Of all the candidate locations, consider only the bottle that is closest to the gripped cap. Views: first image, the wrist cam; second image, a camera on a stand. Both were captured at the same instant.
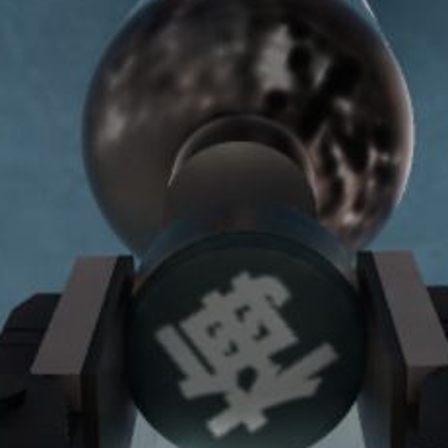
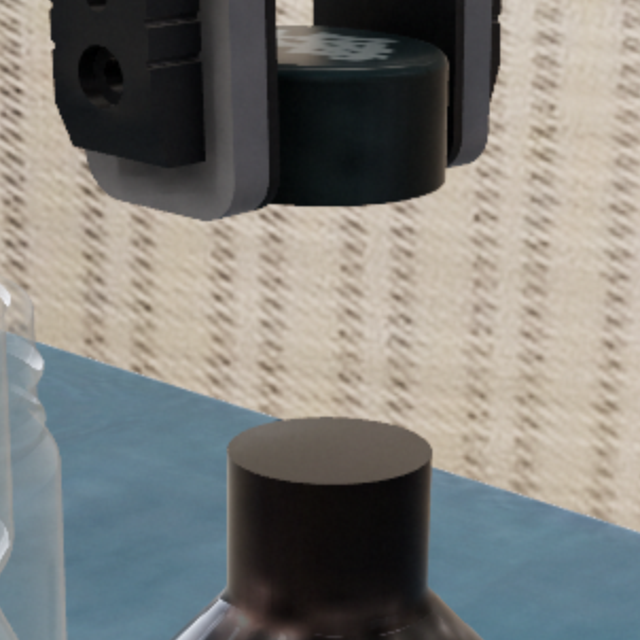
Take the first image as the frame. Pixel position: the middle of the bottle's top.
[240, 215]
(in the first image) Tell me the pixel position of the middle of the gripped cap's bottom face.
[246, 306]
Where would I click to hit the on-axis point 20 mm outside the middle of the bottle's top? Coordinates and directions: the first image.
[236, 260]
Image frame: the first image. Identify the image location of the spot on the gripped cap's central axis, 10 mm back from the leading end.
[246, 338]
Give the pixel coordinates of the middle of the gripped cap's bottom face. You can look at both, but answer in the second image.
[313, 176]
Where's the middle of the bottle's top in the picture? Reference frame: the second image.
[330, 449]
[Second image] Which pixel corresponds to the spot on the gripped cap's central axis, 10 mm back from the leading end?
[313, 89]
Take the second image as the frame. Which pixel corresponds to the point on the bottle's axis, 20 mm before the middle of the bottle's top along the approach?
[332, 288]
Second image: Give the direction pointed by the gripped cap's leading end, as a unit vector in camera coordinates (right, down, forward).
[-0.08, 0.94, 0.34]
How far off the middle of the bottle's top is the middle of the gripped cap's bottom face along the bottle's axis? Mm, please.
33.2 mm
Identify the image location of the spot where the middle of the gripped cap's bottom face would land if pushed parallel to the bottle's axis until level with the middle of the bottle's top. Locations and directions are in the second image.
[311, 449]
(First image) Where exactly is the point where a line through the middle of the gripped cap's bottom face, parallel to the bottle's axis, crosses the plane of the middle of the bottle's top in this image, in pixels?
[251, 225]
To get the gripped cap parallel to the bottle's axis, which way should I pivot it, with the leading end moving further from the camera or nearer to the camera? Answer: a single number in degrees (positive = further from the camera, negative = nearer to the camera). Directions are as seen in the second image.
-1
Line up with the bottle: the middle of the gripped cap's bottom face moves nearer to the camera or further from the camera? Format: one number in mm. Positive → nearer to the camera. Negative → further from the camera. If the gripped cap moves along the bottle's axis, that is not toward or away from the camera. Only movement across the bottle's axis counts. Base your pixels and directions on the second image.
-0.1
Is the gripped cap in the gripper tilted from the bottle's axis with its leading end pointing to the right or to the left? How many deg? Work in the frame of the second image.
right, 1°
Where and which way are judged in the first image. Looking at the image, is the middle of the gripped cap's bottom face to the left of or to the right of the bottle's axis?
right
